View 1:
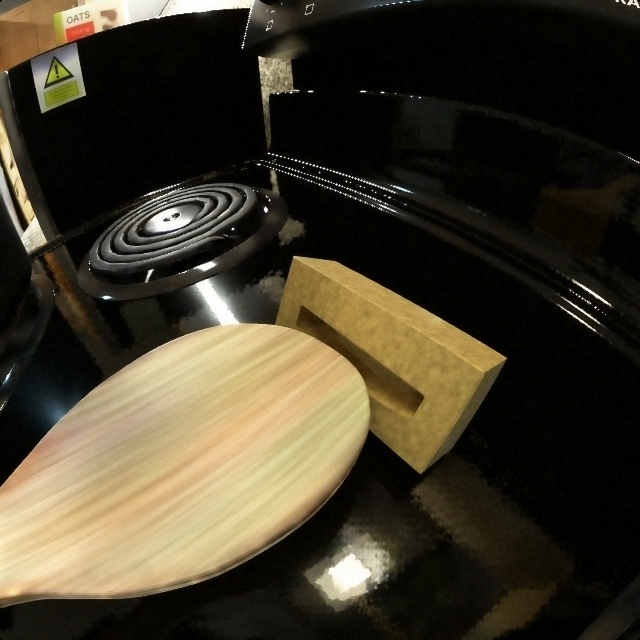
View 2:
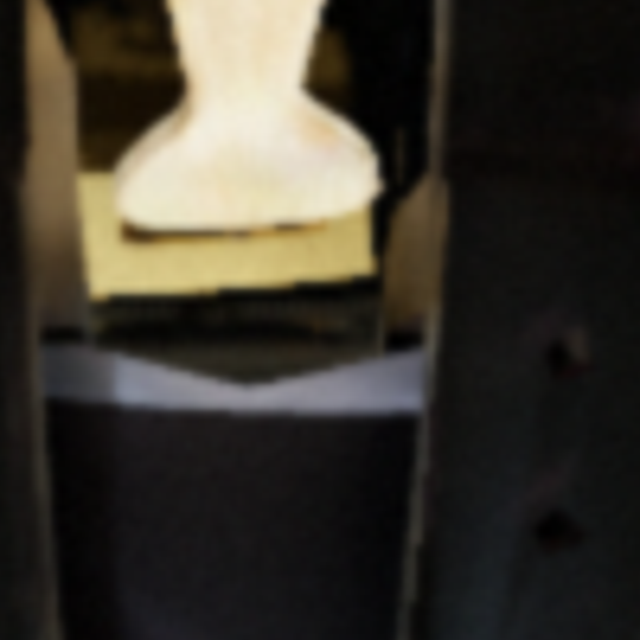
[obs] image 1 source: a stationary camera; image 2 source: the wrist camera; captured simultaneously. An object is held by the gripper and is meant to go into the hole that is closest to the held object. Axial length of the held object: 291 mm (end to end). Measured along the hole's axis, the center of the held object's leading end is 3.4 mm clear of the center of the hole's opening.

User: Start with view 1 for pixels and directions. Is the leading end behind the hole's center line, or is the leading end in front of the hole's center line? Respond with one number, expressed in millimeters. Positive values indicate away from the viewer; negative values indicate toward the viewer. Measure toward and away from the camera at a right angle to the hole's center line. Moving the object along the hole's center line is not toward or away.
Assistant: 4
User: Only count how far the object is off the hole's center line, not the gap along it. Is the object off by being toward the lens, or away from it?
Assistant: Away from the lens, 4 mm.
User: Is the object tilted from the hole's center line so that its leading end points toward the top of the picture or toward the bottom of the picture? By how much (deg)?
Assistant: up, 19.0 degrees
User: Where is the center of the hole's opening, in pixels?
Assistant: (347, 359)
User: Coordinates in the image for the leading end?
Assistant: (328, 350)
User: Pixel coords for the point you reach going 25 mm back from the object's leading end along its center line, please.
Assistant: (263, 392)
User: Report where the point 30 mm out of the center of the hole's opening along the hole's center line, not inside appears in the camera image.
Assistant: (259, 374)
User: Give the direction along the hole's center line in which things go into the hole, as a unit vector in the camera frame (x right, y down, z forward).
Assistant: [0.73, -0.04, 0.68]
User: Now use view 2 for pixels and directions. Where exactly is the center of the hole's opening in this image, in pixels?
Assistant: (222, 220)
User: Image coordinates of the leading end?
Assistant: (246, 219)
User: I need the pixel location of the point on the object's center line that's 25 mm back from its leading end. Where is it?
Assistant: (246, 200)
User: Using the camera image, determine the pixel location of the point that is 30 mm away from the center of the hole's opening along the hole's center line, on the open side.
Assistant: (248, 226)
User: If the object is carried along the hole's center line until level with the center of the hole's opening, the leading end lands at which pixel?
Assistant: (244, 219)
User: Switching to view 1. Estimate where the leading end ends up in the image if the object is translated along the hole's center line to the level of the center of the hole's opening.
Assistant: (336, 349)
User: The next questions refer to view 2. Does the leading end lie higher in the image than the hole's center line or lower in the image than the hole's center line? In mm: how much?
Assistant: 0 mm
